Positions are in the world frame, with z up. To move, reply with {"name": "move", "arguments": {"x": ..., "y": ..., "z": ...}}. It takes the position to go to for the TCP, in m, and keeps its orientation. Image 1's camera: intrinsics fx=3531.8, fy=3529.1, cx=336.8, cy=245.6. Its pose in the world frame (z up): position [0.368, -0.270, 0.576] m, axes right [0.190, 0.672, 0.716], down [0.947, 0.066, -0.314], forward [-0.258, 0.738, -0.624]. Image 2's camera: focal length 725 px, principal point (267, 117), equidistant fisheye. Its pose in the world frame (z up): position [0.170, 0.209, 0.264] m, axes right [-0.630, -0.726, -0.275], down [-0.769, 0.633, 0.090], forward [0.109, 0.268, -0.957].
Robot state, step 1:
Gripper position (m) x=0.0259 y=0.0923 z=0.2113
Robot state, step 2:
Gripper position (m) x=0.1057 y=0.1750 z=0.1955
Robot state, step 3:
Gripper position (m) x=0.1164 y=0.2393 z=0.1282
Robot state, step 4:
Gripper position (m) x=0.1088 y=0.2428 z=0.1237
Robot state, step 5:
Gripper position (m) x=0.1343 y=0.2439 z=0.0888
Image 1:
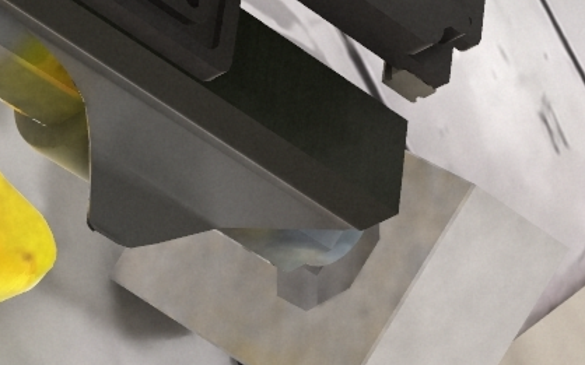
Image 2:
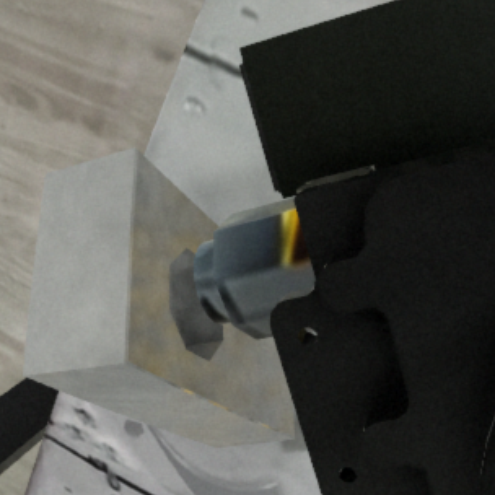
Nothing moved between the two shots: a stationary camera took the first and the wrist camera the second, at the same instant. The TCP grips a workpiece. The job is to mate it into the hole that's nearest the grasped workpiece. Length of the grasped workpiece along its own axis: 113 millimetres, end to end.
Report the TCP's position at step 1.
x=0.0259 y=0.0923 z=0.2113
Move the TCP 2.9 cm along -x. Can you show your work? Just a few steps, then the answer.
Now at x=0.1343 y=0.2439 z=0.0888
Move by x=-0.0290 y=0.0000 z=0.0000
x: 0.1343 - 0.0290 = 0.1053
y: 0.2439 + 0.0000 = 0.2439
z: 0.0888 + 0.0000 = 0.0888
=> {"name": "move", "arguments": {"x": 0.1053, "y": 0.2439, "z": 0.0888}}
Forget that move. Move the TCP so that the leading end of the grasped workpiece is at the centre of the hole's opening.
{"name": "move", "arguments": {"x": 0.1319, "y": 0.2618, "z": 0.0703}}
